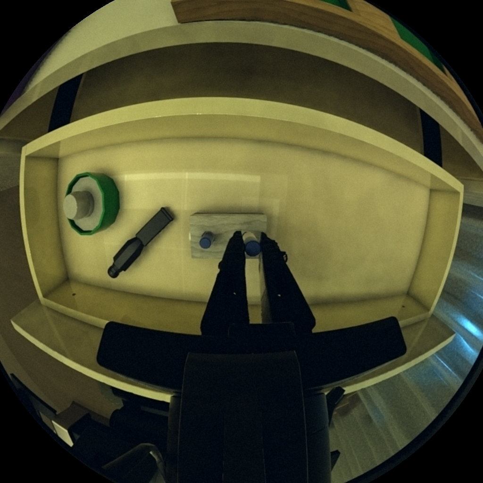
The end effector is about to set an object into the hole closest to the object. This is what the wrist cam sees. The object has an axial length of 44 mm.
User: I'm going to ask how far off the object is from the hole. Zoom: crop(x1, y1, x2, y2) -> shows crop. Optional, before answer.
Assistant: crop(210, 200, 310, 300)
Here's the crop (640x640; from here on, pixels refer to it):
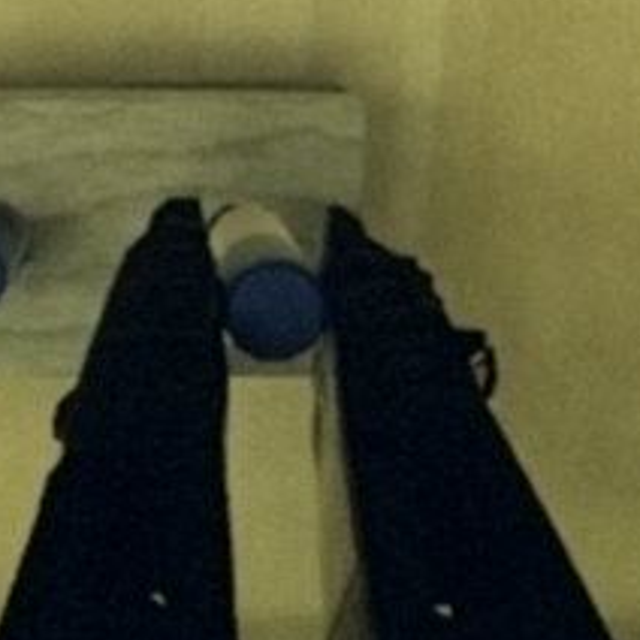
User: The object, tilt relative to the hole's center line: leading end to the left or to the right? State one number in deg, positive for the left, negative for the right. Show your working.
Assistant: Leading end at (248, 242)
30 mm back along its center line: (264, 284)
If it were straight, that would be at (270, 320)
The difference has a component of 6.7 px to the left
At about 10.78 px/mm, that's 6.7 / 10.78 = 0.6 mm
Its rear end leans asin(0.6 / 30) = 1° that way, so its leading end points to the right
=> -1
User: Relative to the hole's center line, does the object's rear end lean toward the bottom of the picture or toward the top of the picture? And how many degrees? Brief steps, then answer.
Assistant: Leading end at (248, 242)
30 mm back along its center line: (264, 284)
If it were straight, that would be at (270, 320)
The difference has a component of 35.4 px toward the top of the picture
At about 10.36 px/mm, that's 35.4 / 10.36 = 3.4 mm
Its rear end leans asin(3.4 / 30) = 7° that way, so its leading end points toward the bottom of the picture
=> up, 7°
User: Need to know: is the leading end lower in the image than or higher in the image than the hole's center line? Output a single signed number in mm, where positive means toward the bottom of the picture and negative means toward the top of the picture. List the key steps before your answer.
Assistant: Leading end at (248, 242), hole at (242, 244)
Gap along the axis ≈ 10.6 mm
Pushed straight in, it lands at (242, 221)
Its miss has a component of 22.5 px toward the top of the picture
Scale that way ≈ 7.74 px/mm
Offset = 22.5 / 7.74 = 2.9 mm
=> -2.9
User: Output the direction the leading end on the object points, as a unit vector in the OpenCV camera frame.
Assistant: [-0.01, -0.15, 0.99]
